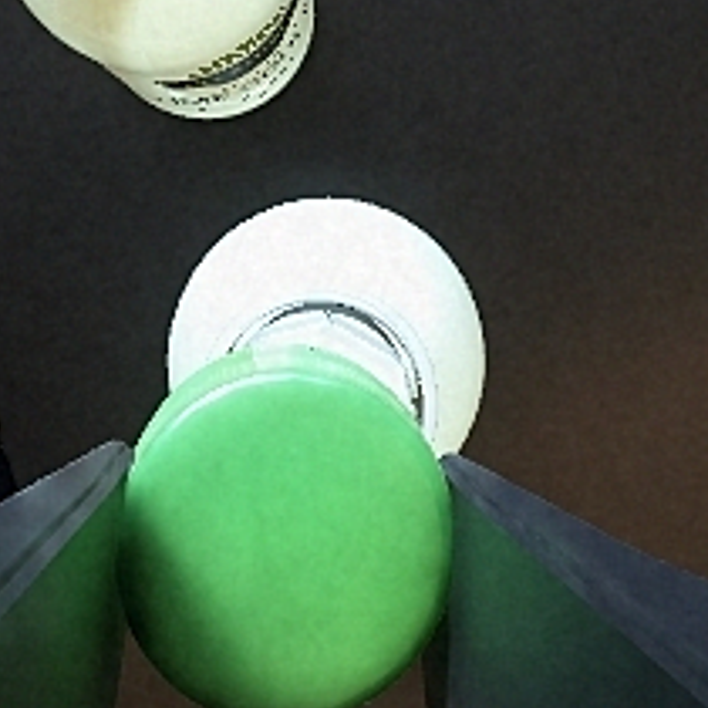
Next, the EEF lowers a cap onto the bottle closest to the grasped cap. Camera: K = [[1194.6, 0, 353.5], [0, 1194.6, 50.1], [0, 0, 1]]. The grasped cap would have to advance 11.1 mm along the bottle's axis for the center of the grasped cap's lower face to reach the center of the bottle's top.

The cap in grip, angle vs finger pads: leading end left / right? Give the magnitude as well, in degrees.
0°

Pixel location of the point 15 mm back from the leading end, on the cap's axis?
(287, 541)

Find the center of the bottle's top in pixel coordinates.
(313, 430)

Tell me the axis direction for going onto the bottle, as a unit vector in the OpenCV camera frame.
[-0.01, 0.15, 0.99]

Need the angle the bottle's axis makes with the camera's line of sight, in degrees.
9°

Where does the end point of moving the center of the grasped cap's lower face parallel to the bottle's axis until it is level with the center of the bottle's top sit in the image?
(287, 470)

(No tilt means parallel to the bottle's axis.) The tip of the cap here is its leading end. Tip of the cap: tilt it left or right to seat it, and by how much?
Right by 5°

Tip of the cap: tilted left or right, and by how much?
Left by 5°

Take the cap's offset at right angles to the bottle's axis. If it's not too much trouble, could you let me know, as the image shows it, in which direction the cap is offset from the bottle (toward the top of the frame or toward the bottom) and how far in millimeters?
Toward the bottom of the frame, 3.7 mm

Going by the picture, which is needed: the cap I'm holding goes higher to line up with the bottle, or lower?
higher

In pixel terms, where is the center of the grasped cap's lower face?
(281, 496)

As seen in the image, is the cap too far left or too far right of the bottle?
Too far left

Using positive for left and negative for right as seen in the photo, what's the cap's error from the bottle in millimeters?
+2.5 mm
